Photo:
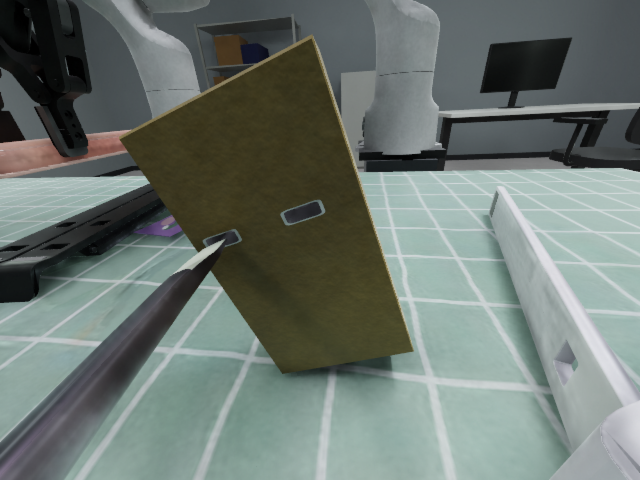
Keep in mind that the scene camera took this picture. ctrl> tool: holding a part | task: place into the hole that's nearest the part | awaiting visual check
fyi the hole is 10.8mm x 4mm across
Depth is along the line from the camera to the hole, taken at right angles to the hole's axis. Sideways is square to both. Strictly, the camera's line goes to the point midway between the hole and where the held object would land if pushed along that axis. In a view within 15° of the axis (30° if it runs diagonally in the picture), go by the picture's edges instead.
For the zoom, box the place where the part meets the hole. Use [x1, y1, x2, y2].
[130, 210, 260, 340]
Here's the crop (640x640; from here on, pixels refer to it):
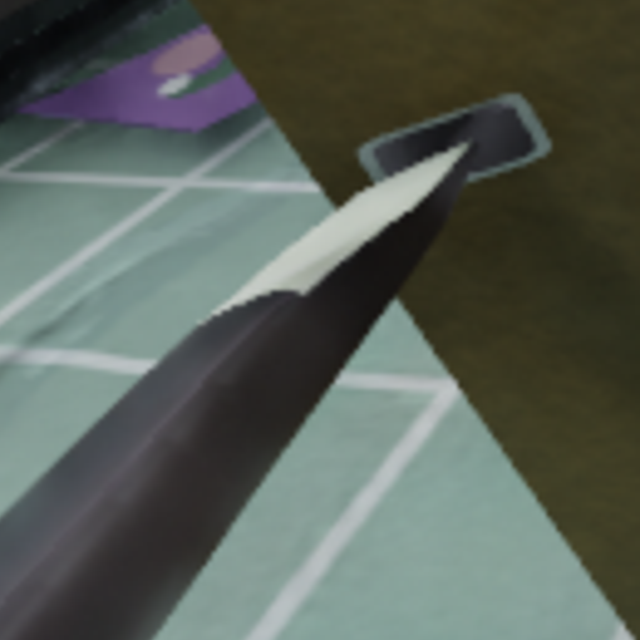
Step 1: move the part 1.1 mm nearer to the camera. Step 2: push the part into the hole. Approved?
Not yet. Tilt the part's tail end 18 degrees further from the camera, pivoting on its leading end. Then make that move, and push it straight in.
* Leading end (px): (419, 171)
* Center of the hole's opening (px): (453, 150)
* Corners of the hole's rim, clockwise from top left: (367, 147), (508, 98), (541, 152), (401, 199)
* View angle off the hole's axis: 38 degrees
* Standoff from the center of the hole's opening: 2.3 mm
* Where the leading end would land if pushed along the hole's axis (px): (435, 154)
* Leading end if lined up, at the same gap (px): (437, 167)
